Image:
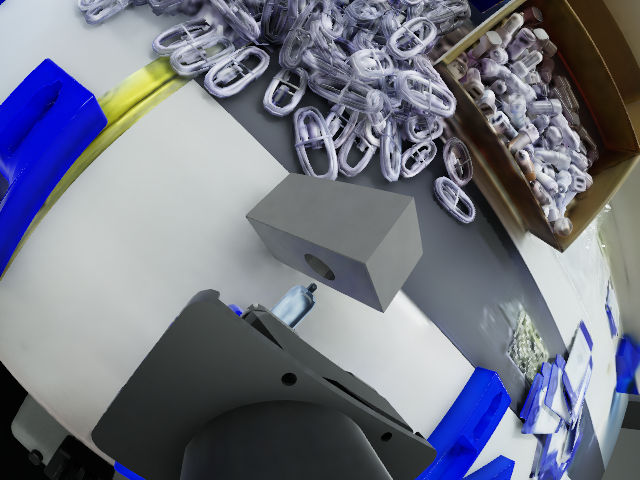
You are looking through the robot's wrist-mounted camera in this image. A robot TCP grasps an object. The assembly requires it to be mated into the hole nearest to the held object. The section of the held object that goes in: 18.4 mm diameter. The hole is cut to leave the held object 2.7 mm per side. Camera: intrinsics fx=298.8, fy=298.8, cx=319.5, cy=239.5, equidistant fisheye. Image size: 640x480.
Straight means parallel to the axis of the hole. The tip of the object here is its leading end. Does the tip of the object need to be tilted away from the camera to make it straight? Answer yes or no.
yes
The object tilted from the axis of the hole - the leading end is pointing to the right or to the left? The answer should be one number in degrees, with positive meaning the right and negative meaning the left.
+4
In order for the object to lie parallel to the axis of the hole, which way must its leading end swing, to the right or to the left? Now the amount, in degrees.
Left, 4°
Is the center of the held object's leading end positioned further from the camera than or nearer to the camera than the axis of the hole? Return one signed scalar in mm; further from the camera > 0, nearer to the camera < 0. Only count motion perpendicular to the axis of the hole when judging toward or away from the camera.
+2.4
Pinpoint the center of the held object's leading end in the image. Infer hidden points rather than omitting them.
(315, 284)
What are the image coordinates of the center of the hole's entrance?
(319, 267)
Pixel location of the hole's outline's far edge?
(315, 272)
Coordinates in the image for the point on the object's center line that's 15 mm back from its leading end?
(298, 302)
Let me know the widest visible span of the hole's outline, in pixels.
39 px
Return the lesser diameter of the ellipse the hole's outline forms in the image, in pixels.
12 px
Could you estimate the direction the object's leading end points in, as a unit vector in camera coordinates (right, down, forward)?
[0.69, -0.71, 0.15]
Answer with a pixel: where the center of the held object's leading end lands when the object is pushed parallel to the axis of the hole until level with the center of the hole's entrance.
(324, 273)
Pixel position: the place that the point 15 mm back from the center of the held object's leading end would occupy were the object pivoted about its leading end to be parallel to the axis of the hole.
(300, 302)
